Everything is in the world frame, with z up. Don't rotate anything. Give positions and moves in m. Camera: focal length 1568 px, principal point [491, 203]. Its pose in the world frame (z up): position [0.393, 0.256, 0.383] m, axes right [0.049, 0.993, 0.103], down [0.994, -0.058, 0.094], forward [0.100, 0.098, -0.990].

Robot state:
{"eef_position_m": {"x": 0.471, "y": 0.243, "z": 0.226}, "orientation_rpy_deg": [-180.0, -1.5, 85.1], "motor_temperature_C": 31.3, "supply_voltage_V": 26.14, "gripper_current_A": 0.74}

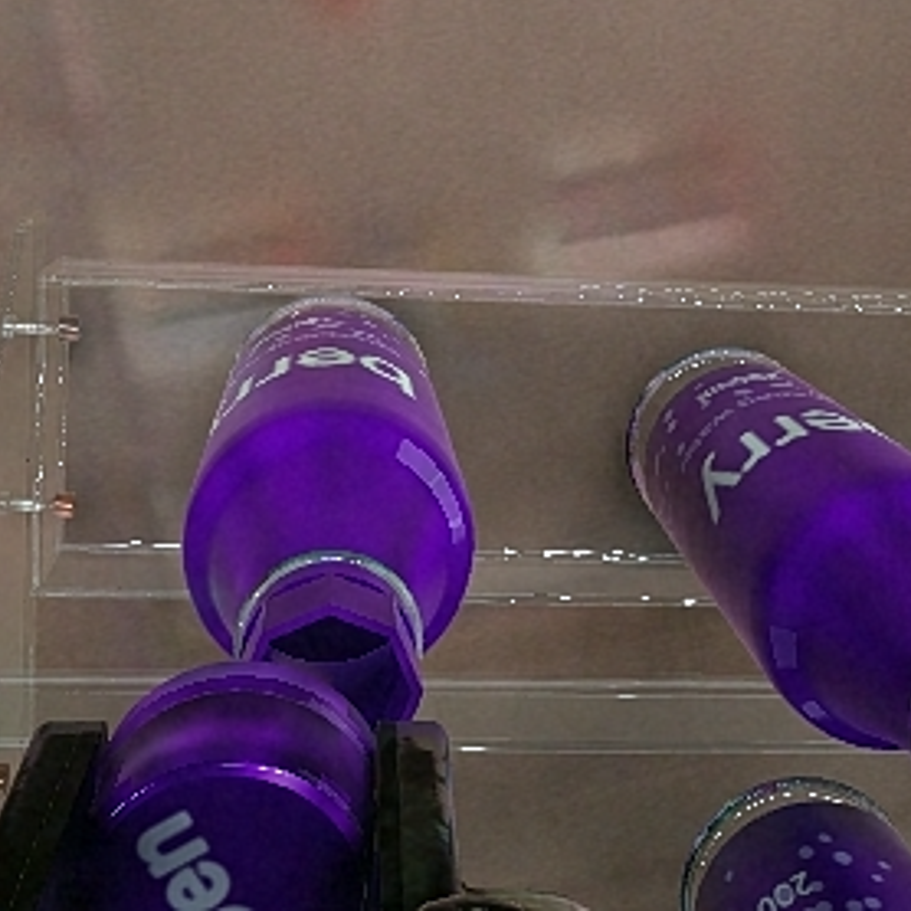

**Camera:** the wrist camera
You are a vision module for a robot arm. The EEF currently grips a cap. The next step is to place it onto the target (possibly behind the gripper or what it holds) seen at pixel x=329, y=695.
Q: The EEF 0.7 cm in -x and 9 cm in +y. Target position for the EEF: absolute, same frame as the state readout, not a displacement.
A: {"x": 0.464, "y": 0.333, "z": 0.226}
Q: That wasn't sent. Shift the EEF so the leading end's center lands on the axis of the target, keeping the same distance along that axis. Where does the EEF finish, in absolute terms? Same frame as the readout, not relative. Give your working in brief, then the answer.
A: Now at {"x": 0.471, "y": 0.243, "z": 0.226}
Move by {"x": 0.008, "y": 0.008, "z": 0.000}
x: 0.471 + 0.008 = 0.479
y: 0.243 + 0.008 = 0.251
z: 0.226 + 0.000 = 0.226
So: {"x": 0.479, "y": 0.251, "z": 0.226}
